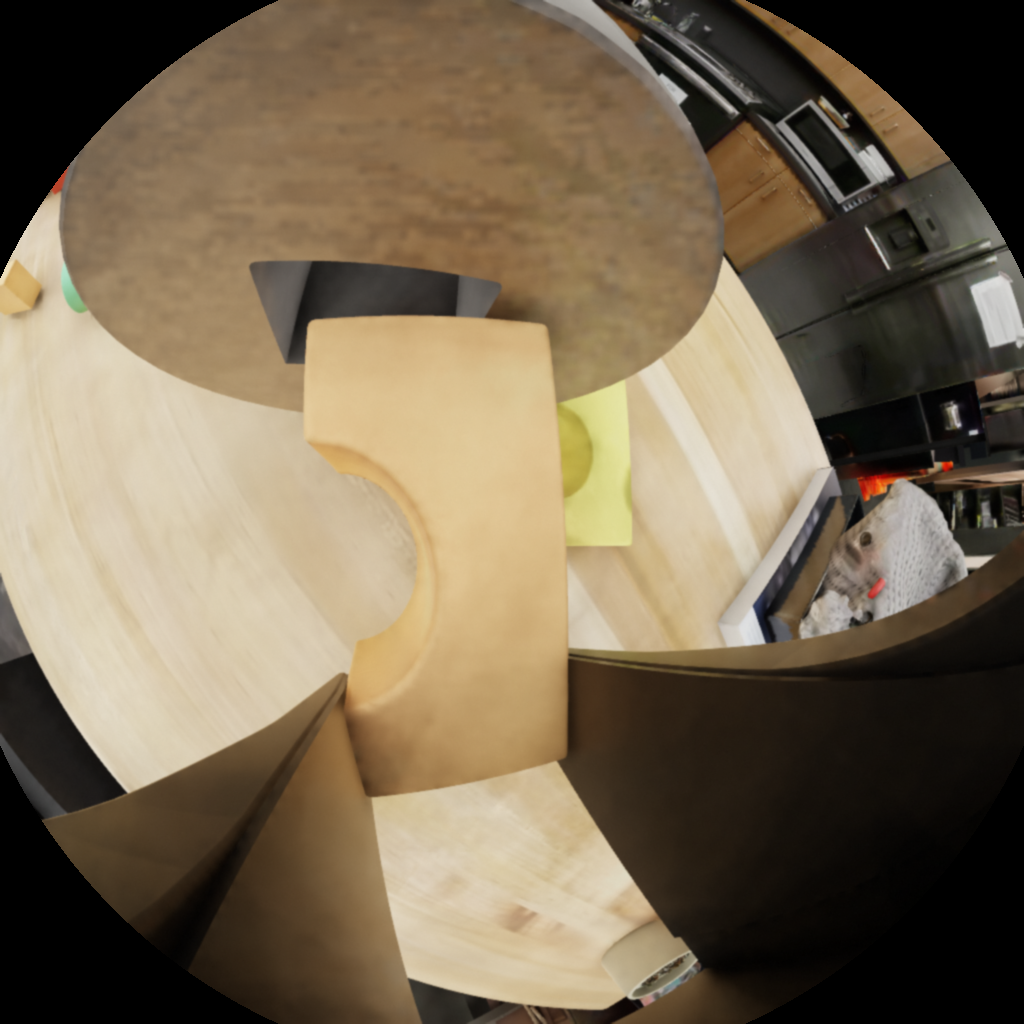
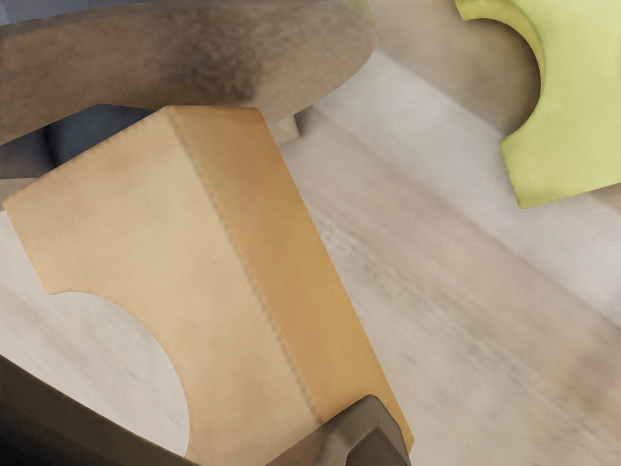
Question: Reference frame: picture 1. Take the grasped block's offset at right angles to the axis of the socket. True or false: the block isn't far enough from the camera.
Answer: False
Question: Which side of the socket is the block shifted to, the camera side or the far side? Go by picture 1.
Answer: The far side, 4.0 mm.
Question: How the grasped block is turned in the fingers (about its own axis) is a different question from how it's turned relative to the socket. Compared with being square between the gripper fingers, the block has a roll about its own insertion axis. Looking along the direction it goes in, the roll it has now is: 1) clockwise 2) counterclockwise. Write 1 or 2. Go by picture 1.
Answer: 2
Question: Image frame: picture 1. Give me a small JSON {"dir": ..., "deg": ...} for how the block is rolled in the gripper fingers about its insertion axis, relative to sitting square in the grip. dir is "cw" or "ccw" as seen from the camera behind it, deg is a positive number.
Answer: {"dir": "ccw", "deg": 3}
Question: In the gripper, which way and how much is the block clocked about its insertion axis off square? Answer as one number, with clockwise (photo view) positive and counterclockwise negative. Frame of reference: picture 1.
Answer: -3°
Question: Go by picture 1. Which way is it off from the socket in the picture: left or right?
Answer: Right
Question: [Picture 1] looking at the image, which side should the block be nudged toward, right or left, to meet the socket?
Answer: left
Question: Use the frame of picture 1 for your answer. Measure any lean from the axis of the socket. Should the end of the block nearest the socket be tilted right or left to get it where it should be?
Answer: right
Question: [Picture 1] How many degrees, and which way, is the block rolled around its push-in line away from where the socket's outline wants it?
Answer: 2° counterclockwise.
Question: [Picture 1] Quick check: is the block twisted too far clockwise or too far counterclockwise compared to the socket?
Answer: counterclockwise
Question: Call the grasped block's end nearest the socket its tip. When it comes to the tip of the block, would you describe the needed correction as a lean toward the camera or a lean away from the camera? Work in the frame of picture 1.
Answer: Away
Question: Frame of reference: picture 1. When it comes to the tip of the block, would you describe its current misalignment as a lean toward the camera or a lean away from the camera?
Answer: Toward
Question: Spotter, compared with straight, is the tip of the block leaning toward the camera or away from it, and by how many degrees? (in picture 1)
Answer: Toward the camera, 5°
